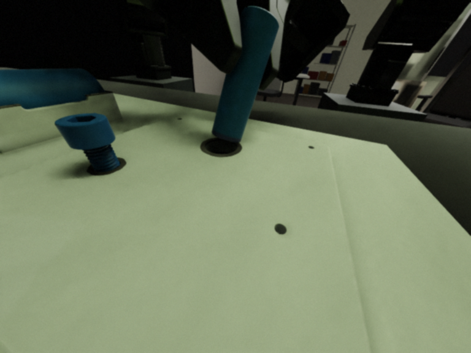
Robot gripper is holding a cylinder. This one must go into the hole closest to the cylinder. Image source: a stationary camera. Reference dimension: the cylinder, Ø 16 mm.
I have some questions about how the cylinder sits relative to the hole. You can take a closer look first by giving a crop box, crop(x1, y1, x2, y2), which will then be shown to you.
crop(110, 0, 310, 200)
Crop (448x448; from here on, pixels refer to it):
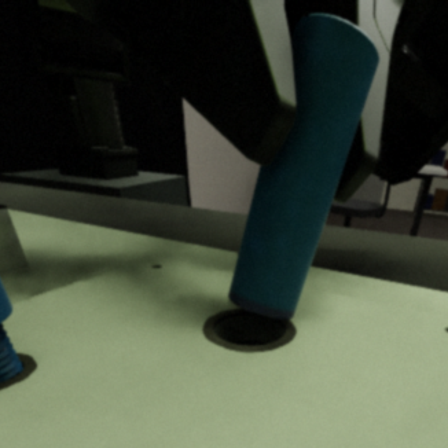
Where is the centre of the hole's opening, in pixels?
x=249, y=327
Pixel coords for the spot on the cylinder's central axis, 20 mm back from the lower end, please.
x=287, y=217
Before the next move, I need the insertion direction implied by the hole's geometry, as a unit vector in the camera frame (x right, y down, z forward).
[-0.06, 0.79, 0.61]
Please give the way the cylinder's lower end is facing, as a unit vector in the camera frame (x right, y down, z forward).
[-0.31, 0.87, 0.40]
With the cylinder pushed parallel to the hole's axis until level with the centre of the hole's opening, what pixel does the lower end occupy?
x=260, y=321
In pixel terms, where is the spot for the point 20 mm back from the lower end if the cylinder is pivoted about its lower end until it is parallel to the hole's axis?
x=263, y=213
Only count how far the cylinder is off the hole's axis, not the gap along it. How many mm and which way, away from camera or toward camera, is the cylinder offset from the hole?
3 mm away from the camera.
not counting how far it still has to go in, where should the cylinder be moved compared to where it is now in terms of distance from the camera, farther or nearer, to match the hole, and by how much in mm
nearer, 3 mm
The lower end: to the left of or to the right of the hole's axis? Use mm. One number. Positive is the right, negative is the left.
2
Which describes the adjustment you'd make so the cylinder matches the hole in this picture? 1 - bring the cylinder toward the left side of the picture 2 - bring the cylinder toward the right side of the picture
1
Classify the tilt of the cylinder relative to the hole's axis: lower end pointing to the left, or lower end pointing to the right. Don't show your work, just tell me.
left
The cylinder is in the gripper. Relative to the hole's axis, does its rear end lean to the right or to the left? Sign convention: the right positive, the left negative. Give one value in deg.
15.0
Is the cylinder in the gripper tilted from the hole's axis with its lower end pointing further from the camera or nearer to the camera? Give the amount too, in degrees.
12.3° nearer
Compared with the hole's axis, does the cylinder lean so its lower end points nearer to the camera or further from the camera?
nearer
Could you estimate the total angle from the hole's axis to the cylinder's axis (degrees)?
19.3
